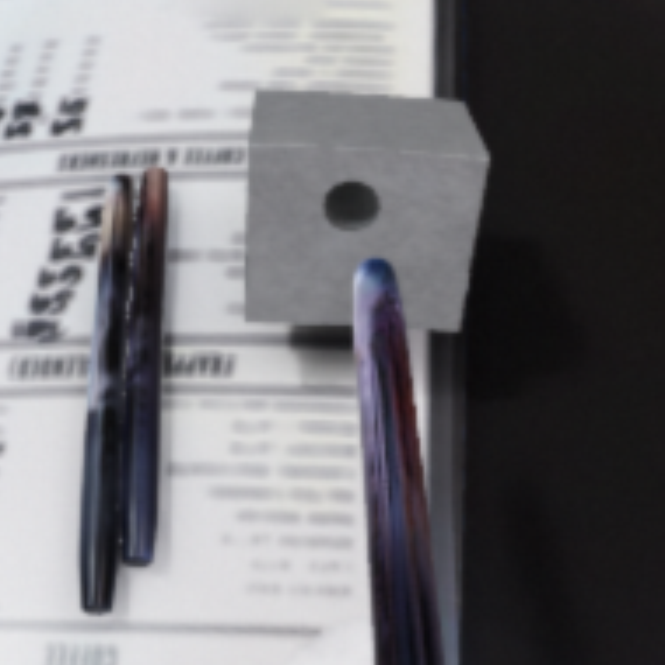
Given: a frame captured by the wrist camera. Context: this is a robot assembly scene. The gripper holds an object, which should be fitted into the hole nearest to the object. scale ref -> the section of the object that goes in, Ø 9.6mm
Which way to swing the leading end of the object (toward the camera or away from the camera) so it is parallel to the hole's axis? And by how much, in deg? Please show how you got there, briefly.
If it were straight, the object would be seen about 28° from end-on
It's seen about 33° from end-on
Its rear end leans 33 - 28 = 5° away from the camera, so its leading end points toward the camera
=> away, 5°

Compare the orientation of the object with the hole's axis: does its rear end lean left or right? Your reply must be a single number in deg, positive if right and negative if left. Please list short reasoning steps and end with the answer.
Leading end at (374, 272)
50 mm back along its center line: (390, 440)
If it were straight, that would be at (395, 419)
The difference has a component of 6.9 px left
At about 6.32 px/mm, that's 6.9 / 6.32 = 1.1 mm
Its rear end leans asin(1.1 / 50) = 1° that way, so its leading end points right
=> -1

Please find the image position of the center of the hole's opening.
(351, 206)

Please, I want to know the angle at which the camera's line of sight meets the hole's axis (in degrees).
24°

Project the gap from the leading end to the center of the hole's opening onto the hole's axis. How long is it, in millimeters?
35.1 mm

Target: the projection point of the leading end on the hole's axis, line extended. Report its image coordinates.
(359, 277)

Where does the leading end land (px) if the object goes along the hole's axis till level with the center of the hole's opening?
(364, 202)

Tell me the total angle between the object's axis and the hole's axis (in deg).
5°
